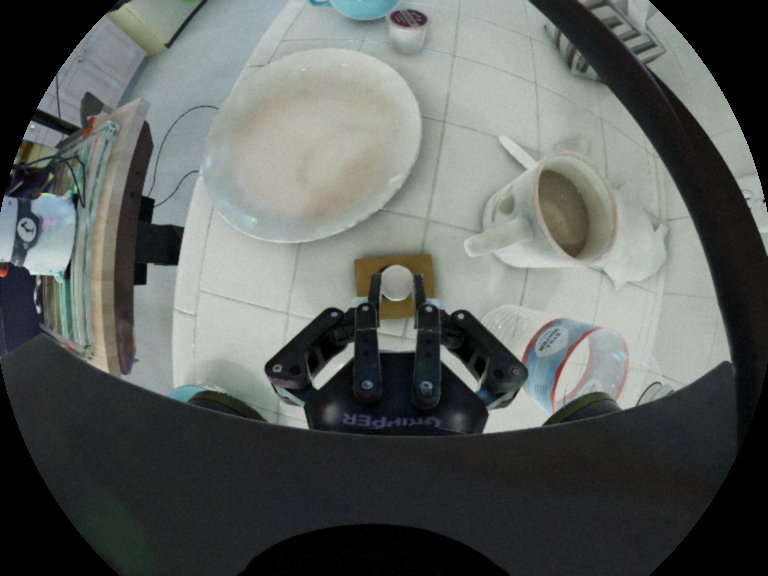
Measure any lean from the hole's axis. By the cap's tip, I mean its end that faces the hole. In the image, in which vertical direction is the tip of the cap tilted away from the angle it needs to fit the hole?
Down
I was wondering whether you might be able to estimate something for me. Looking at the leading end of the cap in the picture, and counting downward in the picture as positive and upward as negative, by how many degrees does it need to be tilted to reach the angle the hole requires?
-7°
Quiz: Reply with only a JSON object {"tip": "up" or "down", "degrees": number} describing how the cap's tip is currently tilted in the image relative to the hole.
{"tip": "down", "degrees": 7}
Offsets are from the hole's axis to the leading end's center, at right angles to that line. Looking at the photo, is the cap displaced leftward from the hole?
No
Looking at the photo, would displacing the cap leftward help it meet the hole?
Yes
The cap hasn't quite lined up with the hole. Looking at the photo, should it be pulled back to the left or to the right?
It should be pulled back to the left.
